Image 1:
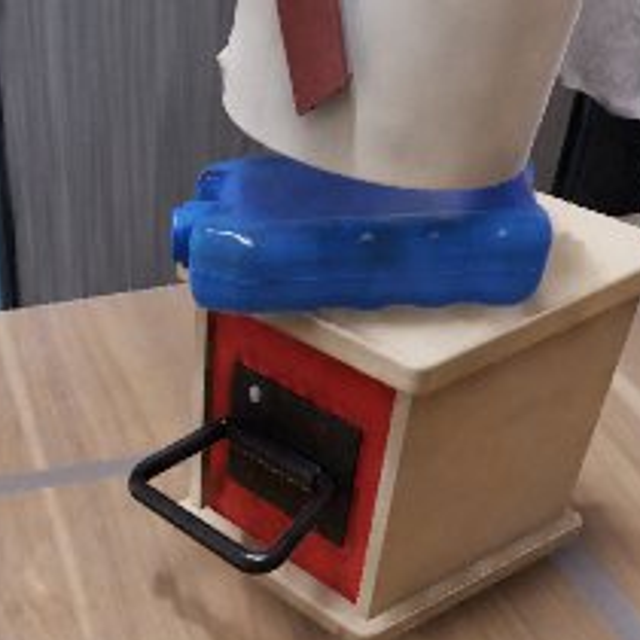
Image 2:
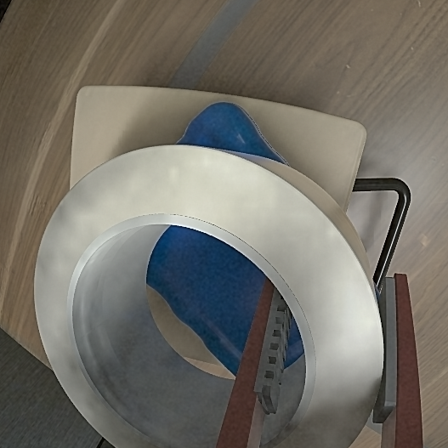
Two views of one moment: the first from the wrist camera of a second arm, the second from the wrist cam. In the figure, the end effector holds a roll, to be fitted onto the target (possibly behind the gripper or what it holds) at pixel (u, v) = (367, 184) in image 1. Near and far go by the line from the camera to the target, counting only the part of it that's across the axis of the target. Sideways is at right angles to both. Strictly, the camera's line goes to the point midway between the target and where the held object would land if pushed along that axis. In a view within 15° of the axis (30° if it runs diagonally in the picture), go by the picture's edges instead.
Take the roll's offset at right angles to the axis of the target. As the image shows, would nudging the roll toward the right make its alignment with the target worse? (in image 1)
No
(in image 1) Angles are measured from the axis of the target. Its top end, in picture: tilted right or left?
right
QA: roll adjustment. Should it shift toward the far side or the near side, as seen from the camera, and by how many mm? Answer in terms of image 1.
Near side, 6 mm
